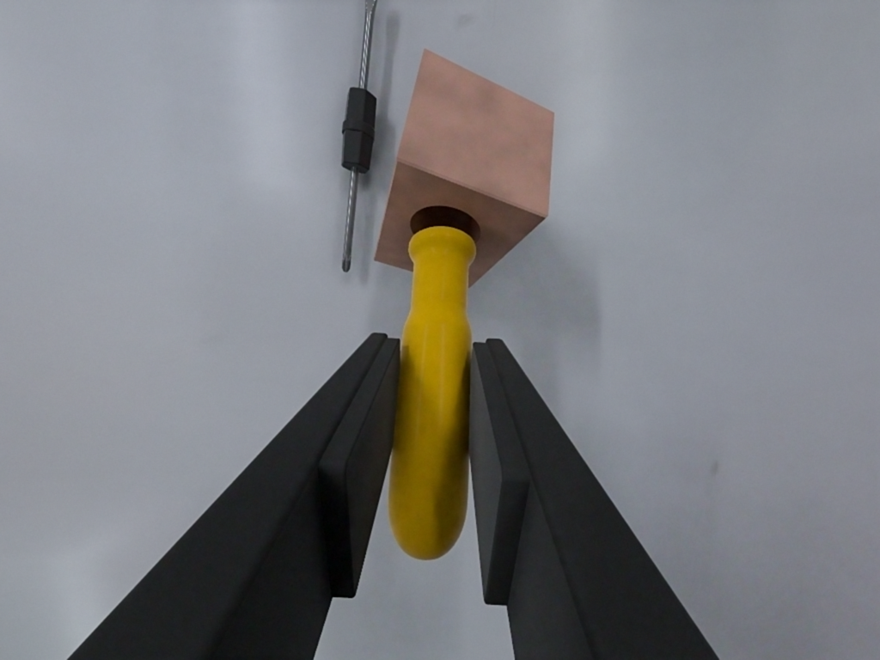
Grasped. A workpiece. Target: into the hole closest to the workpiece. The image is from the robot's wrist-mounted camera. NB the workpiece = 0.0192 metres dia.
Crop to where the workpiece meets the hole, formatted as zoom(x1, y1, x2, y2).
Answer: zoom(220, 130, 650, 560)
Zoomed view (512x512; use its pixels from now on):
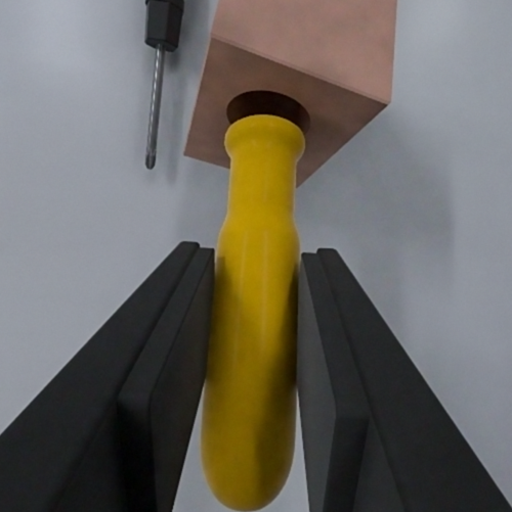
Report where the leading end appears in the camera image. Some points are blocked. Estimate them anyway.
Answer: (265, 136)
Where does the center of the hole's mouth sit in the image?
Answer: (268, 120)
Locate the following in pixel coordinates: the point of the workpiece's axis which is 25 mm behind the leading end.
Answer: (259, 234)
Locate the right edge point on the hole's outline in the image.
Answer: (309, 127)
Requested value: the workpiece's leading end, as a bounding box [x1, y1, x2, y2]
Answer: [225, 111, 304, 157]
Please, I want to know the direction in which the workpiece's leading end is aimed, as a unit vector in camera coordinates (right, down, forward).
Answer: [0.05, -0.95, 0.30]
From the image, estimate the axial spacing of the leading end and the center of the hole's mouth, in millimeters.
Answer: 3.6 mm
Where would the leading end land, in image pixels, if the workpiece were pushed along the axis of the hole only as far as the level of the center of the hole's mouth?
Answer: (267, 124)
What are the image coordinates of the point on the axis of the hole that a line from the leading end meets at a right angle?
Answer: (266, 132)
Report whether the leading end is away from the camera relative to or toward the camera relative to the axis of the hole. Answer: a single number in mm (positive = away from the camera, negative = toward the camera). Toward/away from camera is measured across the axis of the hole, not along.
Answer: 1.8
